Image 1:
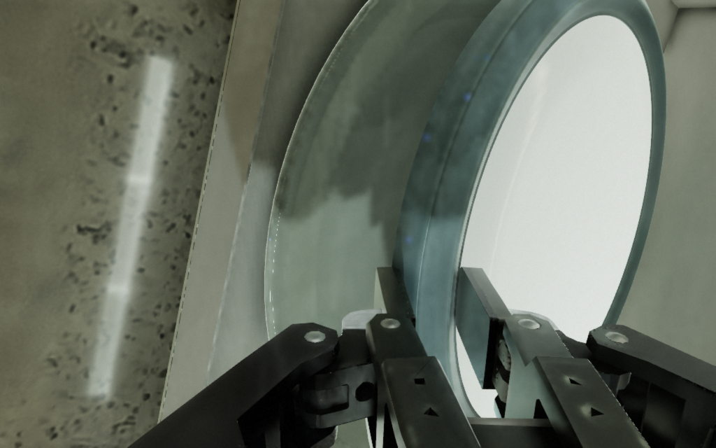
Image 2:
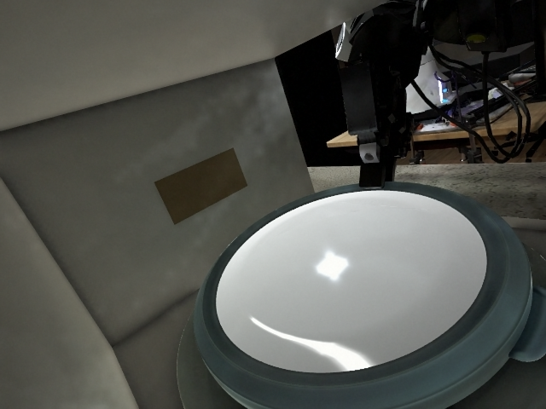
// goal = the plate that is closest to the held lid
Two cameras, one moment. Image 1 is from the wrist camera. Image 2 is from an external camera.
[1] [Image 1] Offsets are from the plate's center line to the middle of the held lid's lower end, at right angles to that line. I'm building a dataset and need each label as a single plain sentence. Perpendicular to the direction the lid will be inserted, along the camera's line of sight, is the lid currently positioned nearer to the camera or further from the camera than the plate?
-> It is positioned further from the camera.
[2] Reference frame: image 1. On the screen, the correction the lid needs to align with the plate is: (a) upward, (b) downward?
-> (b) downward
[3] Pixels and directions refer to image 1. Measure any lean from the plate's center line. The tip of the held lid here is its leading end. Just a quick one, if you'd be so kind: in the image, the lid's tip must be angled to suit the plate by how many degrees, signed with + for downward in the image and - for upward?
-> -4°
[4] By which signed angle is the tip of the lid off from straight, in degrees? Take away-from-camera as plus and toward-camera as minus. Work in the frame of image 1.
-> -4°
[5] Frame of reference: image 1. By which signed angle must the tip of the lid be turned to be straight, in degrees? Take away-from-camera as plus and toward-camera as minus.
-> +4°
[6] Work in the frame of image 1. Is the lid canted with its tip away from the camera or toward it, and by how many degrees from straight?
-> Tip toward the camera, 4°
